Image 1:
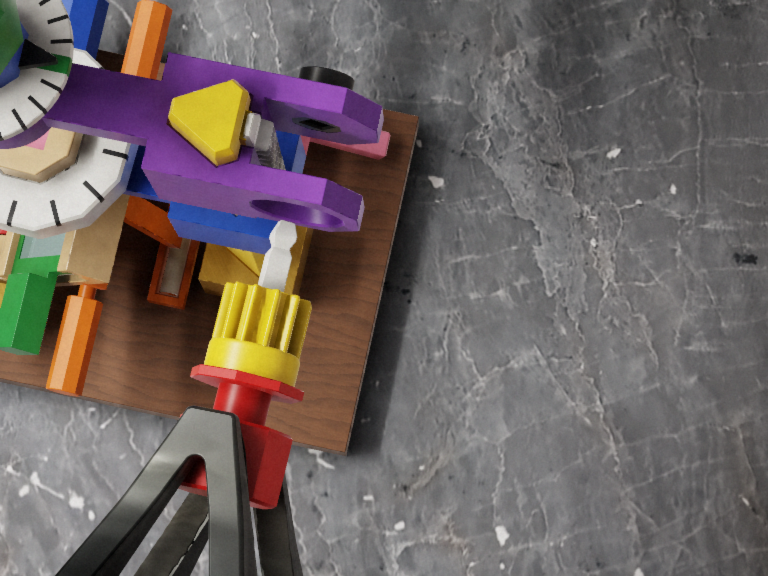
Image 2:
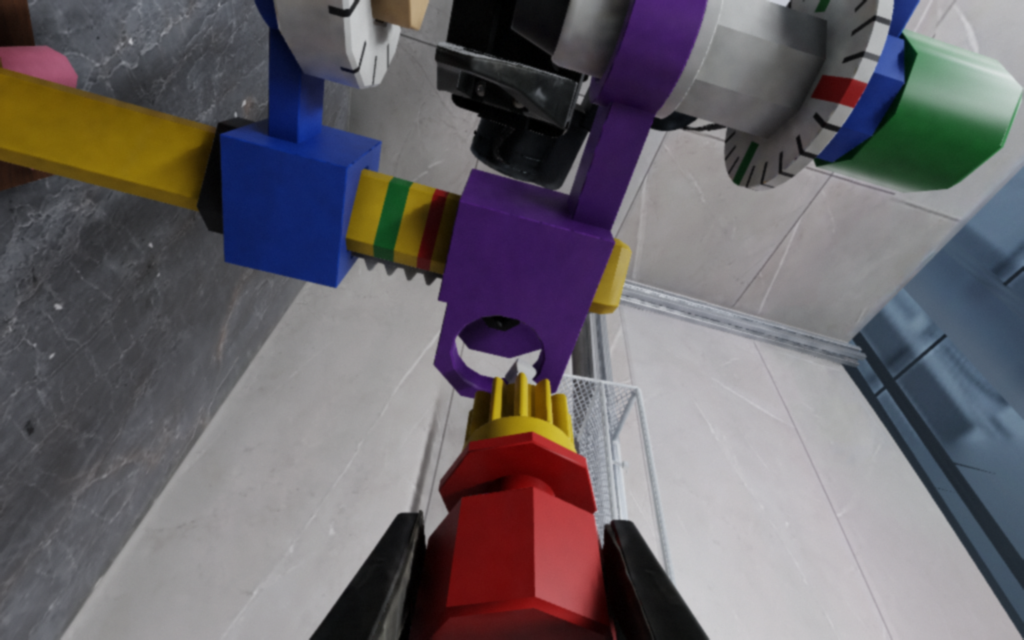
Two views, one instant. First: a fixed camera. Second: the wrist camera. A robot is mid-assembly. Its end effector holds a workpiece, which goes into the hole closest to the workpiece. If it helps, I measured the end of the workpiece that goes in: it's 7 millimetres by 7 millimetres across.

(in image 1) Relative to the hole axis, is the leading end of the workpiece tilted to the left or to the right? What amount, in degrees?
1 degree right
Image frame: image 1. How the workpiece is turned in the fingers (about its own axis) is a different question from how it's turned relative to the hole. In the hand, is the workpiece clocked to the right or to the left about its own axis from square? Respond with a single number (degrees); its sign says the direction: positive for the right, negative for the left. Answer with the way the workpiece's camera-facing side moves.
+31
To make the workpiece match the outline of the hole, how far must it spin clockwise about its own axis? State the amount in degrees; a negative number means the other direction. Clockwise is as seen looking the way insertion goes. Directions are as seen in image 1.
+15
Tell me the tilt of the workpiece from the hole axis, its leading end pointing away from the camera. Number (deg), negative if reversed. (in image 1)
0
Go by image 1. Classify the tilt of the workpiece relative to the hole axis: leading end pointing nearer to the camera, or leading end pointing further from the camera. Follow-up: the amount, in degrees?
0 degrees
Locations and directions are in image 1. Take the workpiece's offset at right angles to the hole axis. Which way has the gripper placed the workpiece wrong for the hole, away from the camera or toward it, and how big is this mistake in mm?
Toward the camera, 6.9 mm.
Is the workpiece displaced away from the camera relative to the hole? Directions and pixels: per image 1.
No
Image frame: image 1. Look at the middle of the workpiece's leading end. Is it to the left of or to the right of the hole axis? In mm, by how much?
2.3 mm left
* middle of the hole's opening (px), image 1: (316, 124)
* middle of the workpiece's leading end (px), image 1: (286, 222)
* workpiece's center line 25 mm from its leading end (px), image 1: (267, 303)
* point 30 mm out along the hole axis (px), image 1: (295, 219)
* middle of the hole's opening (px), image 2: (501, 312)
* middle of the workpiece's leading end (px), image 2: (520, 365)
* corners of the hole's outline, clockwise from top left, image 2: (486, 311), (501, 299), (516, 312), (501, 325)
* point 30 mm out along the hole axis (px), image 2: (497, 359)
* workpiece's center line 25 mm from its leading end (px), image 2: (519, 419)
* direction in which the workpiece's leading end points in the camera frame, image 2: [0.03, -0.48, 0.87]
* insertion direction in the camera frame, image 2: [0.03, -0.50, 0.86]
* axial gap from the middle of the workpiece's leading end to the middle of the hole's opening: 32.5 mm
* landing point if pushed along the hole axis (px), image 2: (521, 313)
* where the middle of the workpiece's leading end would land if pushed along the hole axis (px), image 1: (310, 118)
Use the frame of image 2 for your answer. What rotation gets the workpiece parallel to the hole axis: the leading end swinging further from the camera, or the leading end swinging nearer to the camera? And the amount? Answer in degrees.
1 degree nearer
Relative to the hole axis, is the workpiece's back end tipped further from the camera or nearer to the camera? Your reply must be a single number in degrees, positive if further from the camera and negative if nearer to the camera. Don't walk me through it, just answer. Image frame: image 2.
-1
